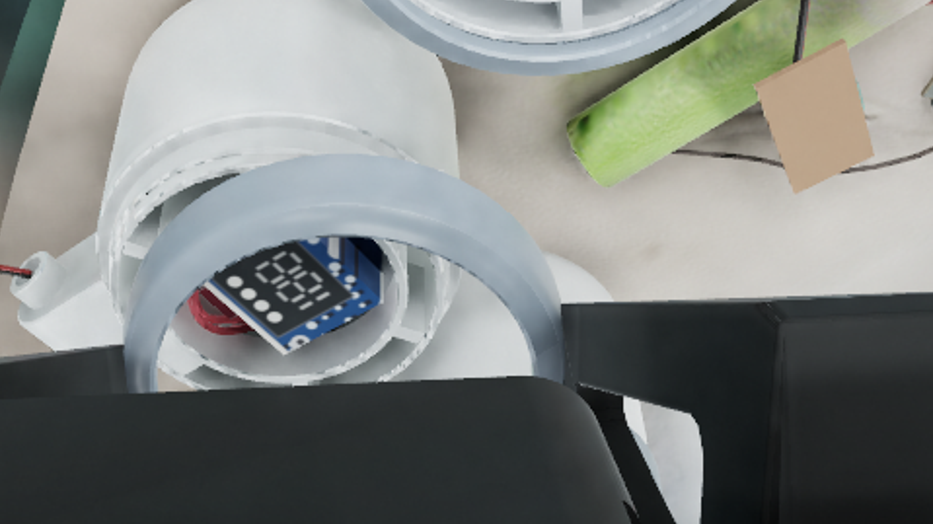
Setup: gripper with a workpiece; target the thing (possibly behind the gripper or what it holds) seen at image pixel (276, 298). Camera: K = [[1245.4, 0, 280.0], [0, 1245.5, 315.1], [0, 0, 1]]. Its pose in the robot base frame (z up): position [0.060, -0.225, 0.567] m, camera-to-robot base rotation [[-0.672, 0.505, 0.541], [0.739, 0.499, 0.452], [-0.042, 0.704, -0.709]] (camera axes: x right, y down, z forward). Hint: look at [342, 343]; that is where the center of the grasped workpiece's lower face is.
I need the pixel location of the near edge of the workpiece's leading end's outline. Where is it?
[354, 151]

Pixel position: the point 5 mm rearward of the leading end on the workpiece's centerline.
[342, 366]

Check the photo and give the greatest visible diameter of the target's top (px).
336 px

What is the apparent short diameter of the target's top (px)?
243 px

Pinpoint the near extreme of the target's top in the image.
[277, 163]

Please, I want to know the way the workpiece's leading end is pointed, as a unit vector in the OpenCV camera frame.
[0.04, -0.59, 0.81]

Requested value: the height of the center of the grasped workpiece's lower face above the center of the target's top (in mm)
17.8 mm

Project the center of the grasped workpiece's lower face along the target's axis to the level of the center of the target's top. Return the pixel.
[343, 257]

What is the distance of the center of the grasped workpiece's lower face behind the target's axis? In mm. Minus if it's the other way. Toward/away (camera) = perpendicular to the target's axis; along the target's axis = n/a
-8.9

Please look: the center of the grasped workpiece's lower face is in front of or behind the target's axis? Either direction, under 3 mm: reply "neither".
In front

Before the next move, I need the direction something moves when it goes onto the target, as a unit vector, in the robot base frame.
[0.00, 0.00, -1.00]

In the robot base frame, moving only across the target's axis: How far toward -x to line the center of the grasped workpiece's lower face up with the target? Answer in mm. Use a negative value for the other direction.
-13.2

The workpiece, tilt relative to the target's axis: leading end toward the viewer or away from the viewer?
Away

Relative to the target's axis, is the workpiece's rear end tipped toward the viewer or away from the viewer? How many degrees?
Toward, 9 degrees

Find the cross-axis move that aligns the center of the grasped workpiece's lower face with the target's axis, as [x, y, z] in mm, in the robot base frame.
[13.2, -1.5, 0.0]

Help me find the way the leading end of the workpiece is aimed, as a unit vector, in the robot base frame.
[0.11, 0.10, -0.99]
